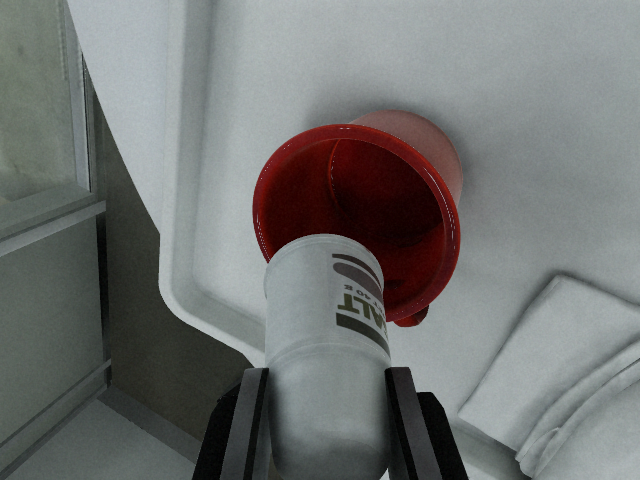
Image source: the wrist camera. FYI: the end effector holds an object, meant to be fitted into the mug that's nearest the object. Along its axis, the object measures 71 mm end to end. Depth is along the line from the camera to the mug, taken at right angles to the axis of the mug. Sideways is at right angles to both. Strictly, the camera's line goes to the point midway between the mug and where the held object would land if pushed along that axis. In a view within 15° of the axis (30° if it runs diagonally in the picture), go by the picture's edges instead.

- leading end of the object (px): [323, 284]
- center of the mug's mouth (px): [343, 235]

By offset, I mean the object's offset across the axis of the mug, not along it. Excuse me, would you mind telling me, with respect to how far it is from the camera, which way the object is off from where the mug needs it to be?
Too far from the camera

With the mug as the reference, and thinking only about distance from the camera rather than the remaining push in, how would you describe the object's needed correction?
Closer to the camera
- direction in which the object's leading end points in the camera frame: [-0.01, -0.52, 0.86]
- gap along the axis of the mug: 23 mm

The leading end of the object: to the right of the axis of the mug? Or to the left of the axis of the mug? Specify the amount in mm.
right, 5 mm

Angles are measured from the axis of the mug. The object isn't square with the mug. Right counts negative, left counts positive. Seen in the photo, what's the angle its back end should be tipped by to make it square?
22°

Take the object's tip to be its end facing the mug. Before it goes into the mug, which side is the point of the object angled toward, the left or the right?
It's angled toward the left.
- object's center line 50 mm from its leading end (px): [326, 395]
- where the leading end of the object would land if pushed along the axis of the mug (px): [344, 256]
